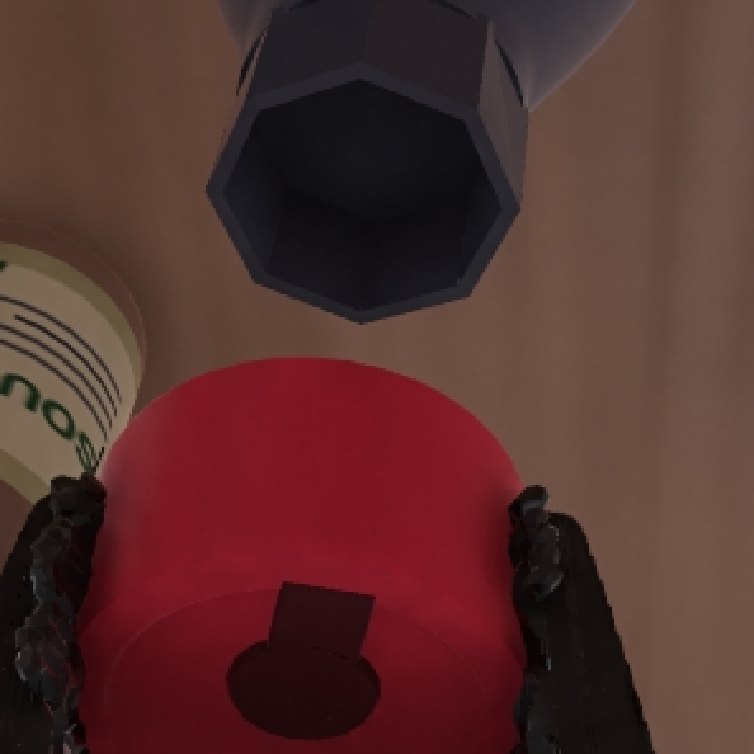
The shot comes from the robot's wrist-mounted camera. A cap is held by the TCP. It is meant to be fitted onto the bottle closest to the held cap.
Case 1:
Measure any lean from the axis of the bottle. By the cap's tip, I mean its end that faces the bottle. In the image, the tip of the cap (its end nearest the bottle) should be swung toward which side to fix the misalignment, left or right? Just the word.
right
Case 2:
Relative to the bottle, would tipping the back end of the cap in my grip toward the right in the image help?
No
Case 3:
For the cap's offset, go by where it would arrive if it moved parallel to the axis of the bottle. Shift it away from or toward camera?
Toward
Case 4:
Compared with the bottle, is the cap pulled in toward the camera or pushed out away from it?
Pushed out
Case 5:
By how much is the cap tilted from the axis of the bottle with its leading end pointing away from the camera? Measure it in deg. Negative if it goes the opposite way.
-0.5
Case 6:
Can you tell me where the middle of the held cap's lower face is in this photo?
(310, 515)
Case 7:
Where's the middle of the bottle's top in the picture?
(360, 201)
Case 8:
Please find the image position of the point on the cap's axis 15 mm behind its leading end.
(299, 673)
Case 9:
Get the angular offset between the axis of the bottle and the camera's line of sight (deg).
35.2 degrees
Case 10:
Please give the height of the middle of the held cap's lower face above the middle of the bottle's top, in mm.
31 mm
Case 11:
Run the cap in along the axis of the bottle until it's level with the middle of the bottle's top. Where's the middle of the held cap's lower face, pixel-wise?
(359, 270)
